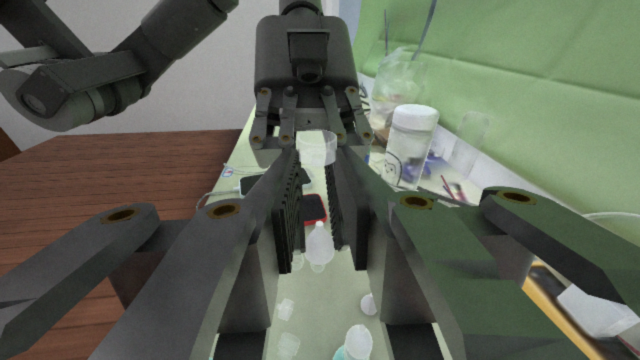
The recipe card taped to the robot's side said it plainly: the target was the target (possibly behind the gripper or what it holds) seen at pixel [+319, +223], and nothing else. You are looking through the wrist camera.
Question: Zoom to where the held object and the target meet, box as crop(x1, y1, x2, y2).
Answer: crop(230, 120, 380, 270)
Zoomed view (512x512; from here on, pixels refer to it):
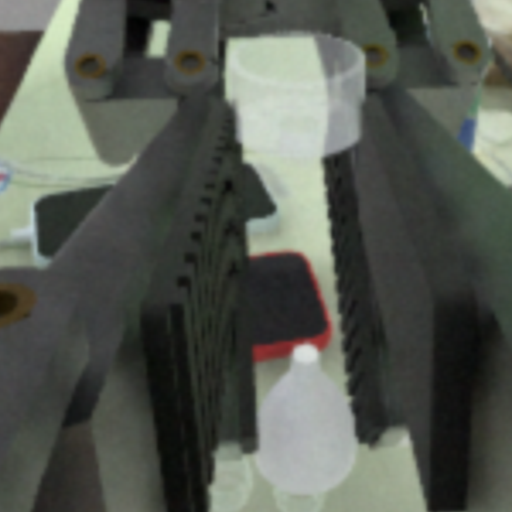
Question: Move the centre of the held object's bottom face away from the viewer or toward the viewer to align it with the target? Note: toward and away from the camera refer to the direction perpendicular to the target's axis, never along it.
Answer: toward
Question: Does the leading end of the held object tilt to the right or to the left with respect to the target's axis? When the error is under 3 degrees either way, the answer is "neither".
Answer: neither
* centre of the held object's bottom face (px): (297, 158)
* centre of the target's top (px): (305, 353)
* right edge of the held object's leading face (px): (315, 158)
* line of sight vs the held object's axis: 59 degrees
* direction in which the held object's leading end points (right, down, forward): [0.00, 0.82, 0.57]
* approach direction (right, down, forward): [-0.01, 0.83, 0.56]
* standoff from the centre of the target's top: 34.8 mm
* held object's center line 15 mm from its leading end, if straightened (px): (297, 67)
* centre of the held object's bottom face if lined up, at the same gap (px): (307, 183)
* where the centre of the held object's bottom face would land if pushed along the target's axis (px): (297, 325)
